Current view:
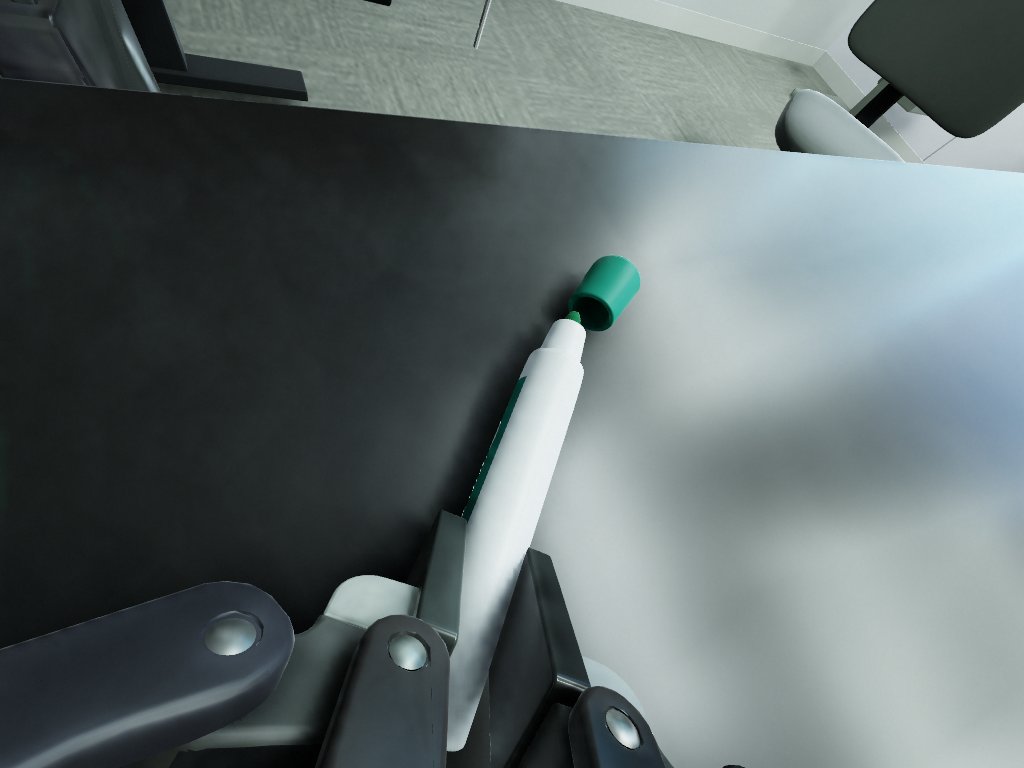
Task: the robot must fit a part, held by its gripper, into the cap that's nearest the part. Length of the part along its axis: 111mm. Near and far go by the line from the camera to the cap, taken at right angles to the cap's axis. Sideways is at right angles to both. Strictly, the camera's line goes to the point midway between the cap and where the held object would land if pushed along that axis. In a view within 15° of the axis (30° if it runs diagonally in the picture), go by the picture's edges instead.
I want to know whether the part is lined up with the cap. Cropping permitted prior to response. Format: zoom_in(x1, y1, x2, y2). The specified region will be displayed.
zoom_in(480, 210, 680, 410)
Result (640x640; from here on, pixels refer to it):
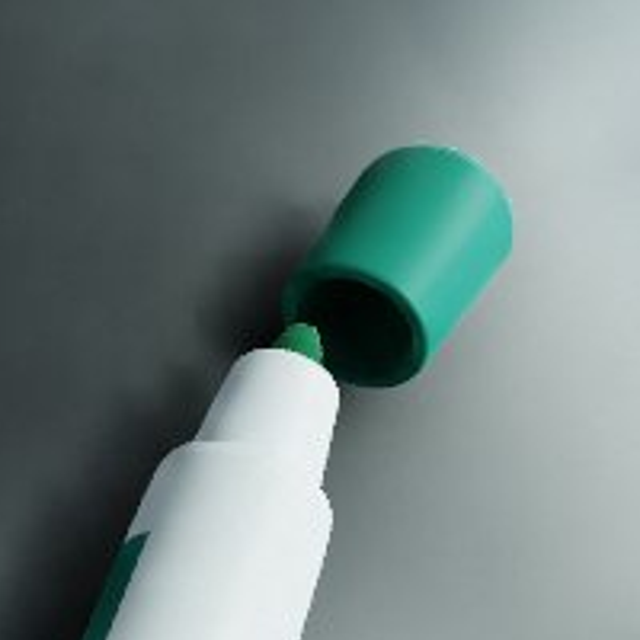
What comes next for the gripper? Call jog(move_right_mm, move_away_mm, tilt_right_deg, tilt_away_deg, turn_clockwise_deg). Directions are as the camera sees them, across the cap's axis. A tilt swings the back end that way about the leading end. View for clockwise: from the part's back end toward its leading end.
jog(3.7, 1.9, -15, -3, 0)
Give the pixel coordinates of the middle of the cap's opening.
(352, 330)
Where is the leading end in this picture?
(304, 332)
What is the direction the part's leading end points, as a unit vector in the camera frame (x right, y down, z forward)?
[0.34, -0.82, 0.46]
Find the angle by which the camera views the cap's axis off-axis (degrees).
45°
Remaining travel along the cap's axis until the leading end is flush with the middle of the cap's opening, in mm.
6.3 mm
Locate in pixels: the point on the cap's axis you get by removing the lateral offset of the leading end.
(325, 365)
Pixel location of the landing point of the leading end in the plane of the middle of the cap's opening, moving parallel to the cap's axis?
(332, 297)
